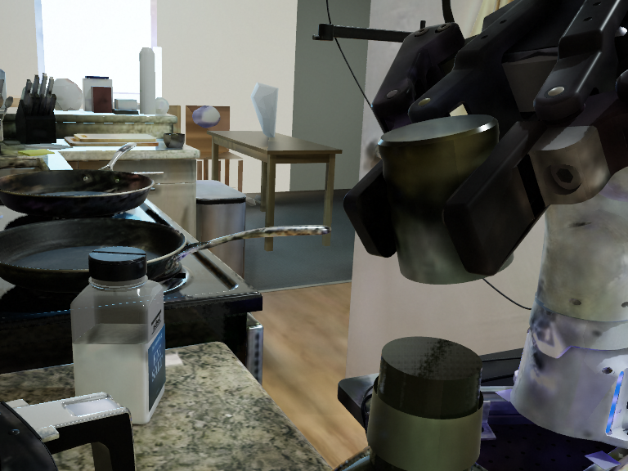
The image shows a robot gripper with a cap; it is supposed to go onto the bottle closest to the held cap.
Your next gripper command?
Swing the cap's rear end 13° right and 6° farther from the camera, pivoting on its leading end. Move the cap 3.7 mm left and 7.0 mm closer to the camera. Then slide it straight on.
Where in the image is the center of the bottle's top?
[431, 356]
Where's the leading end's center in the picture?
[455, 261]
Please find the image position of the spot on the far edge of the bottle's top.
[434, 337]
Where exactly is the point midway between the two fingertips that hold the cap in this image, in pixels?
[409, 240]
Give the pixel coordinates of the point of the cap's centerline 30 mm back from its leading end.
[439, 155]
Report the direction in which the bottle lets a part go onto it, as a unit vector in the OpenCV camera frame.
[-0.05, 0.97, 0.25]
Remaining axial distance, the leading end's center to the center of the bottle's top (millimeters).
25.9 mm
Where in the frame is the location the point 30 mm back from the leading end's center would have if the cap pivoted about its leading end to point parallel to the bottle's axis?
[467, 152]
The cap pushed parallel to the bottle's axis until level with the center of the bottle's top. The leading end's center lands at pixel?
[445, 348]
